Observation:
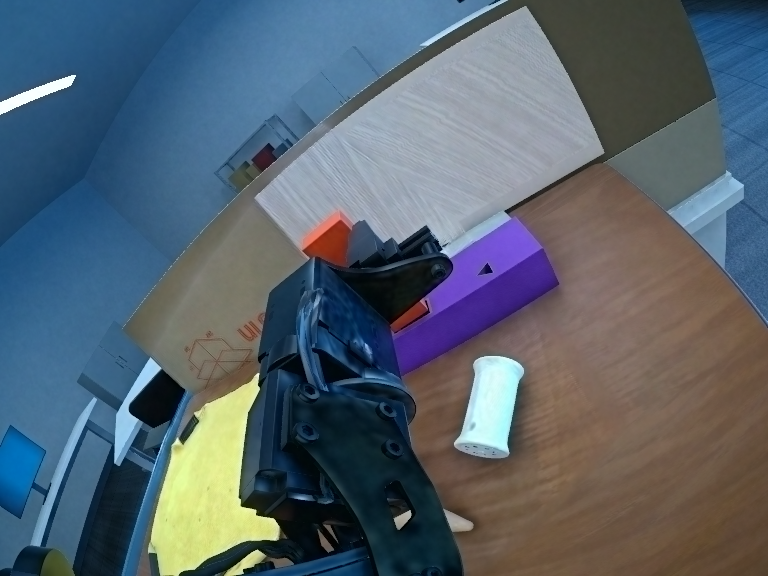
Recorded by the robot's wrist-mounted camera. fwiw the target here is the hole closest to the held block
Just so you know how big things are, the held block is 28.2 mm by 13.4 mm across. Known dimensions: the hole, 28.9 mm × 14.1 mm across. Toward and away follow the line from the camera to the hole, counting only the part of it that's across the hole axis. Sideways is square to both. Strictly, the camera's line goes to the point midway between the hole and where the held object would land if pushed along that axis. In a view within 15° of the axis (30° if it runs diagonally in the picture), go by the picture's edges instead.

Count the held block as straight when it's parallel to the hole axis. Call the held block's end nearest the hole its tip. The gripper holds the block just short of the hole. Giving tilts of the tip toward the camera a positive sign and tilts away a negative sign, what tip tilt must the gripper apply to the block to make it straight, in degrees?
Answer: +4°

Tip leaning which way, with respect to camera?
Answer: Away from the camera.

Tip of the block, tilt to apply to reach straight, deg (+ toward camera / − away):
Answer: 4°
